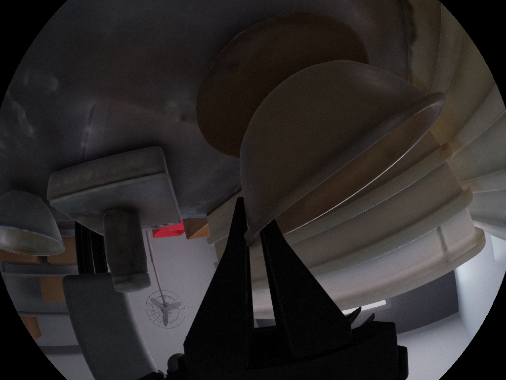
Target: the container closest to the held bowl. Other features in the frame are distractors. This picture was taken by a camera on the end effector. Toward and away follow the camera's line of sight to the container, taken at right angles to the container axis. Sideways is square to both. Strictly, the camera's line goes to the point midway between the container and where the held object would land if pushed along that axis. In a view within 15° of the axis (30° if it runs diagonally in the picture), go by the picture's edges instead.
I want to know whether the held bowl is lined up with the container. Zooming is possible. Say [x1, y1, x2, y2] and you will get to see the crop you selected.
[110, 0, 400, 290]
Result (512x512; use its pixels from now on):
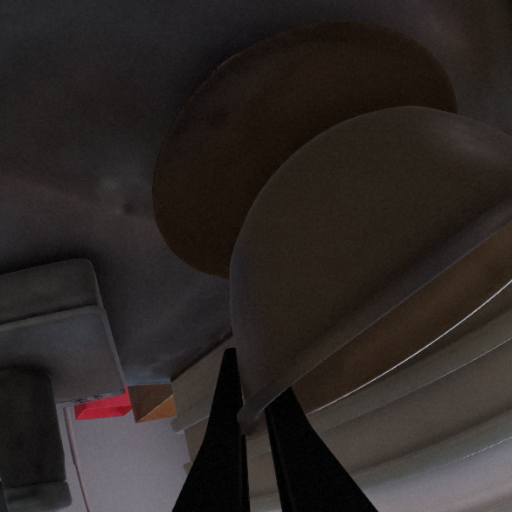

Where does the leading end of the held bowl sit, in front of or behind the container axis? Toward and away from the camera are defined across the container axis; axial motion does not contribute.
Behind

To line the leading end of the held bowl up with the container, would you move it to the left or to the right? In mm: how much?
Left, 1 mm

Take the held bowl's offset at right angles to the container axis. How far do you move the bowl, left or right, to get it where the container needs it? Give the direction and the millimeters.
1 mm left
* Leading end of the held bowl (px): (349, 215)
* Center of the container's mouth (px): (324, 182)
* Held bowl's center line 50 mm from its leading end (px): (423, 314)
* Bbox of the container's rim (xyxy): [156, 25, 451, 276]
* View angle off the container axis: 51°
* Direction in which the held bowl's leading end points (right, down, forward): [-0.44, -0.83, 0.35]
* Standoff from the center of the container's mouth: 13 mm
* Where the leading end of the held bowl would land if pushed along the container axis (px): (334, 193)
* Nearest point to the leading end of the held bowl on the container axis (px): (339, 204)
